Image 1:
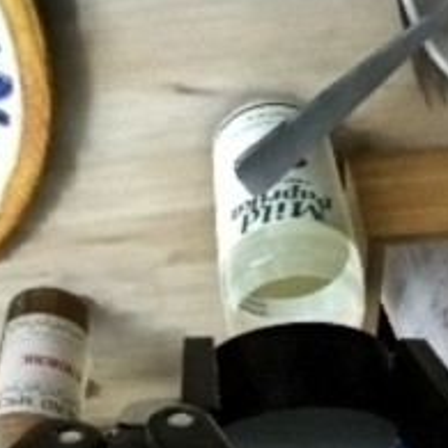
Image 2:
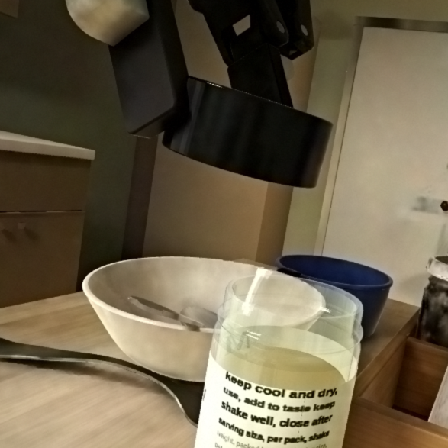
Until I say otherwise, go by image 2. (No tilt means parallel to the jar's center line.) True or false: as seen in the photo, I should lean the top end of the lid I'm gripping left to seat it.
True

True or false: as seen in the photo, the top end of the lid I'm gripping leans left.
False

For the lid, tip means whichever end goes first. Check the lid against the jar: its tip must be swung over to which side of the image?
Right

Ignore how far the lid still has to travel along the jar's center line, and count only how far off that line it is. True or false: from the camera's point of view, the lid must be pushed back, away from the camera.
False

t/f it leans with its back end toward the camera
true

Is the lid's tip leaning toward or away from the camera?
It's leaning away from the camera.

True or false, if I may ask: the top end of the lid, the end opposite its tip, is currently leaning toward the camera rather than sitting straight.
True

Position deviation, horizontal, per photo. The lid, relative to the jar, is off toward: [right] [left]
Left
